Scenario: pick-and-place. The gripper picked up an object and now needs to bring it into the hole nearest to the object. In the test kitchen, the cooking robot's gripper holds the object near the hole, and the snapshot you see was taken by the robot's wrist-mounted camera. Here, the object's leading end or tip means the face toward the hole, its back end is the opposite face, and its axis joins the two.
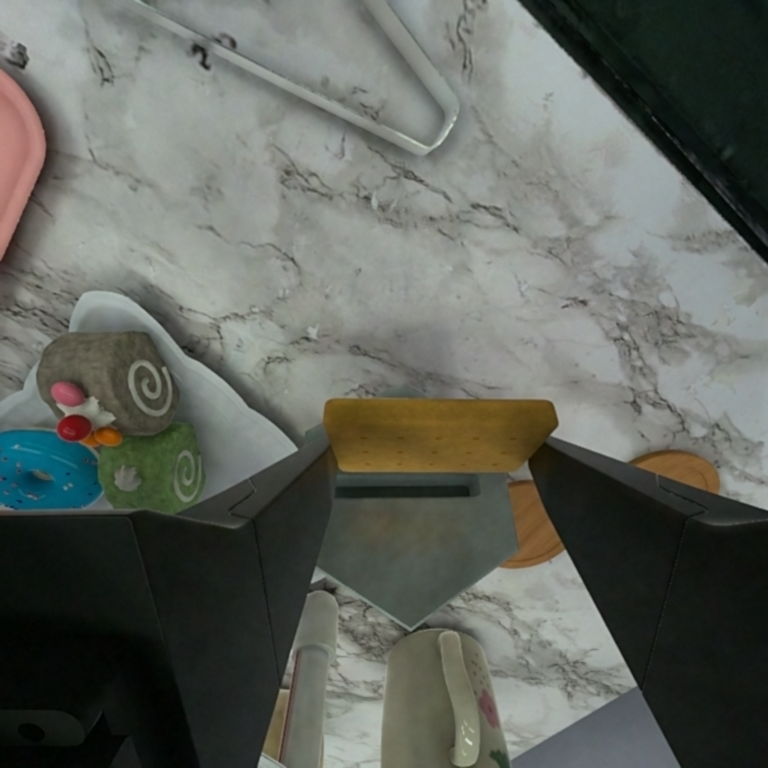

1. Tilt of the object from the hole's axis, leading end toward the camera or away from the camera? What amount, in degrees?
toward, 1 degree
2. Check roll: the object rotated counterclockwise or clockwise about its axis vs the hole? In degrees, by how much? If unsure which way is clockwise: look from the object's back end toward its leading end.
clockwise, 1 degree
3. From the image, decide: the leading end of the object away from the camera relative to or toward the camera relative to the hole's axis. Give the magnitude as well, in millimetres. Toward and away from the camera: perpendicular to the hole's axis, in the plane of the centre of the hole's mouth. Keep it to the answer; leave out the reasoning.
away, 2 mm
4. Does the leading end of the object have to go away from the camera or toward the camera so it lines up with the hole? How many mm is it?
toward, 2 mm
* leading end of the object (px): (427, 462)
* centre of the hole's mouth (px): (404, 486)
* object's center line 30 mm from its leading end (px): (441, 421)
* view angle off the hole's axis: 16 degrees
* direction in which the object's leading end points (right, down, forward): [-0.01, 0.53, 0.85]
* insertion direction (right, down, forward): [-0.02, 0.51, 0.86]
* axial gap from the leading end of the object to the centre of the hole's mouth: 27 mm
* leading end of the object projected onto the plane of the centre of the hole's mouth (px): (419, 485)
